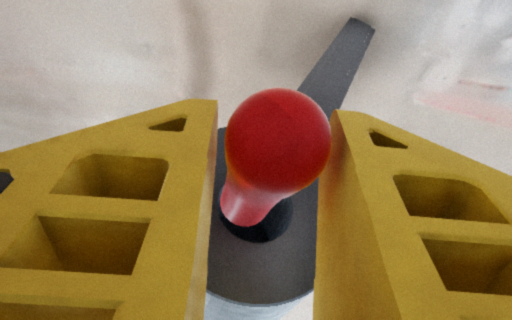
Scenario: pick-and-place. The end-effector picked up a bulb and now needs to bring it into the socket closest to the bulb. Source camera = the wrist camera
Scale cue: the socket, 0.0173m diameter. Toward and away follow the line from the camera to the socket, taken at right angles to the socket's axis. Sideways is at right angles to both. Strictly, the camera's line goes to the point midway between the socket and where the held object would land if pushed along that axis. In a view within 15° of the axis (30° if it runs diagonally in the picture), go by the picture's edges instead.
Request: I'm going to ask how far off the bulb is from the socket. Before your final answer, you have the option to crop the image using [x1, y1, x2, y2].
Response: [80, 40, 360, 320]
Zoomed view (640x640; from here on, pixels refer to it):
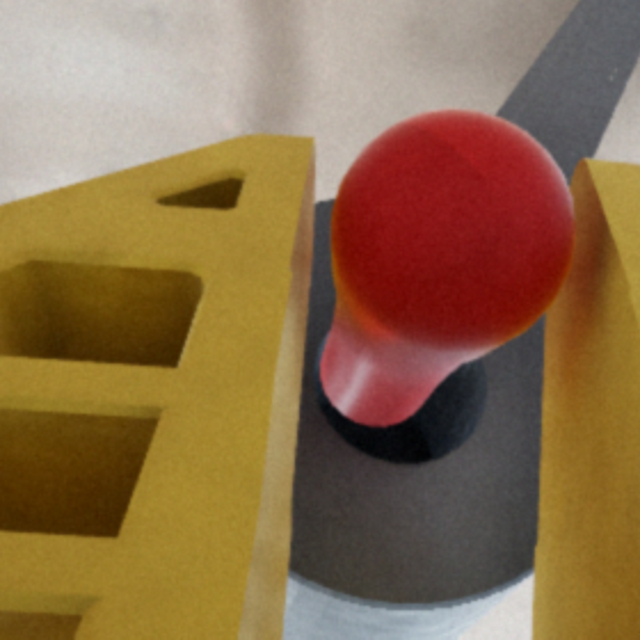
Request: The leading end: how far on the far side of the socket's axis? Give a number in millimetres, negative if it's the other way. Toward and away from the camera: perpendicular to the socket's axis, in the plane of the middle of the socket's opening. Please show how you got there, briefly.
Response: Leading end at (375, 372), socket at (401, 379)
Gap along the axis ≈ 5.5 mm
Pushed straight in, it lands at (365, 396)
Its miss has a component of 30.4 px nearer to the camera
Scale that way ≈ 9.28 px/mm
Offset = 30.4 / 9.28 = 3.3 mm
So: -3.3
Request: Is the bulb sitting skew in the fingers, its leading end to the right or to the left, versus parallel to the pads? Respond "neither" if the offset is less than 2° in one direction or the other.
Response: left
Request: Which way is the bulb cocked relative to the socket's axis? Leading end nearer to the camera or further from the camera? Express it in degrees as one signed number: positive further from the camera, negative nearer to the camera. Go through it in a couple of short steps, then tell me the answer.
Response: If it were straight, the bulb would be seen about 26° from end-on
It's seen about 18° from end-on
Its tail end leans 26 - 18 = 8° nearer to the camera, so its leading end points further from the camera
So: +8
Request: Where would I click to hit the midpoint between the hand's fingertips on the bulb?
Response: (441, 188)
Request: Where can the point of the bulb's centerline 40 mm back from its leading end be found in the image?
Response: (478, 184)
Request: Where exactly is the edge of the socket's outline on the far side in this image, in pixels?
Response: (432, 309)
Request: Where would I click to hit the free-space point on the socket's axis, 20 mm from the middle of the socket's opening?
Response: (448, 280)
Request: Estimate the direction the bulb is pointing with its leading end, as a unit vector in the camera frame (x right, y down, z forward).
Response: [-0.17, 0.36, 0.92]
